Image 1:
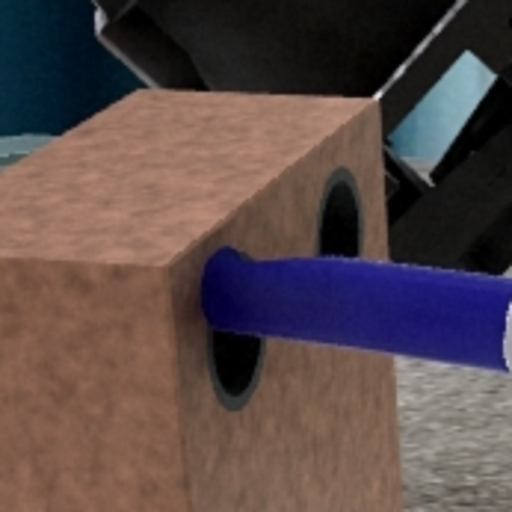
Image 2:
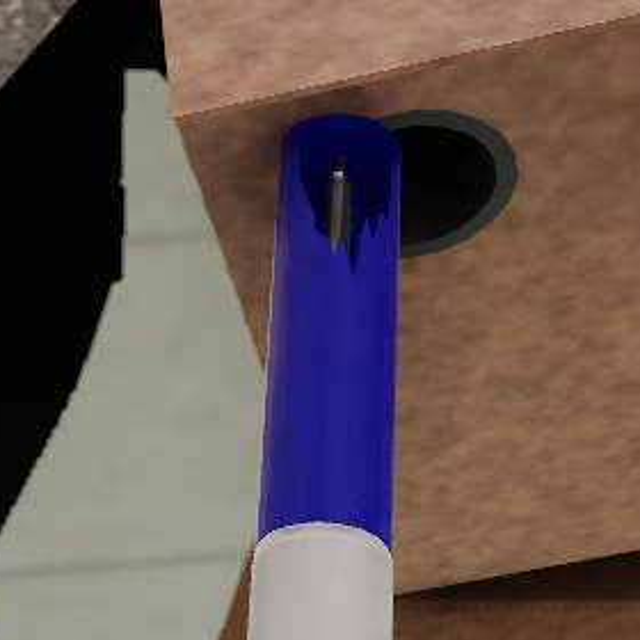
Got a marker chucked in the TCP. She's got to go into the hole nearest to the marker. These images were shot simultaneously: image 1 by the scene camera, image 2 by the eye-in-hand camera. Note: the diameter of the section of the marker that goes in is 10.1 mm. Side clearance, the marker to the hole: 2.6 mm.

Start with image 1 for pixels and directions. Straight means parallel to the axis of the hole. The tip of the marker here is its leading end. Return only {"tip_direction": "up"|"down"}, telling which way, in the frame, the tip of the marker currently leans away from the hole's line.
{"tip_direction": "up"}
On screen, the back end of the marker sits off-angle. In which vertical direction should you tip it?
Up
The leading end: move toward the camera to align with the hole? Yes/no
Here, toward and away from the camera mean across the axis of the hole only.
no
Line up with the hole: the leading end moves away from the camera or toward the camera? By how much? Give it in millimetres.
away, 7.4 mm
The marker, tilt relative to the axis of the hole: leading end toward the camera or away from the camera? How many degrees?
away, 8 degrees
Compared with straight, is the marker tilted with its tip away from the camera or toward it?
It's tilted with its tip away from the camera.
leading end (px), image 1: [223, 286]
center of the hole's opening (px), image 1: [238, 332]
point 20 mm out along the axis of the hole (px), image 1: [397, 343]
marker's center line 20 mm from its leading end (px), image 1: [376, 306]
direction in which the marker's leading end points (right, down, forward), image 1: [-0.91, -0.16, 0.37]
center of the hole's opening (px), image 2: [409, 188]
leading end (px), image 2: [340, 151]
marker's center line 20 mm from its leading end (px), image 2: [332, 348]
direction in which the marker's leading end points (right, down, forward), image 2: [0.05, -0.88, 0.47]
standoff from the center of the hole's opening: 0.9 mm
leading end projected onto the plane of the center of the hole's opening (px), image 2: [339, 143]
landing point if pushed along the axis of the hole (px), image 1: [216, 286]
